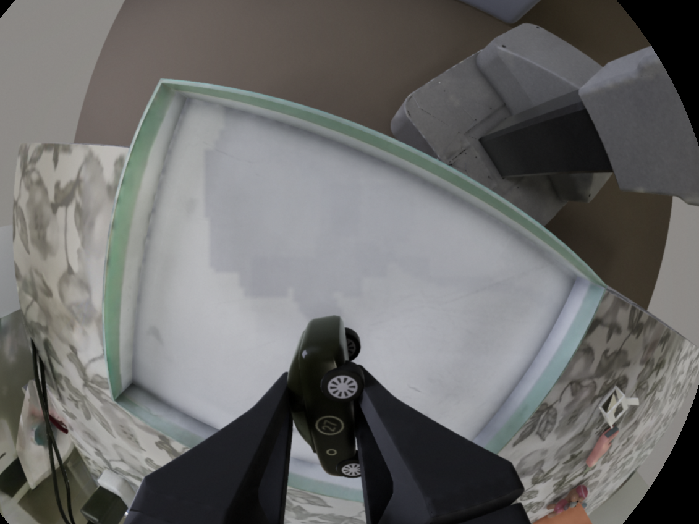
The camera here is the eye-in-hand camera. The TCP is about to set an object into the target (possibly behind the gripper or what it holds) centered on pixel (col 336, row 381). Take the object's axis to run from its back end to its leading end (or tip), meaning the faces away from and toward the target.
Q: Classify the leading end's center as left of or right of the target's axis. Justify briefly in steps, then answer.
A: Leading end at (341, 384), target at (336, 381)
Gap along the axis ≈ 20.0 mm
Pushed straight in, it lands at (341, 360)
Its miss has a component of 4.7 px right
Scale that way ≈ 1.95 px/mm
Offset = 4.7 / 1.95 = 2.4 mm
Final answer: right
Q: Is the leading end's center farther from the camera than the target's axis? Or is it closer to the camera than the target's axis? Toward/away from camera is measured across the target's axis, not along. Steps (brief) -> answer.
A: Leading end at (341, 384), target at (336, 381)
Gap along the axis ≈ 20.0 mm
Pushed straight in, it lands at (341, 360)
Its miss has a component of 21.0 px closer to the camera
Scale that way ≈ 1.55 px/mm
Offset = 21.0 / 1.55 = 13.5 mm
Final answer: closer
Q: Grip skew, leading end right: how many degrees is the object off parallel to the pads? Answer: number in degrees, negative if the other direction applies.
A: 5
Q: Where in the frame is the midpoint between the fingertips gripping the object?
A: (322, 379)
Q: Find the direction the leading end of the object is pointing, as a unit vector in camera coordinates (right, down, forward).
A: [0.09, -0.21, 0.97]
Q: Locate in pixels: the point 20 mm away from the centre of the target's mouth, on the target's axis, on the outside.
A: (336, 406)
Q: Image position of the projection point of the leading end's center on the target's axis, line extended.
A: (336, 406)
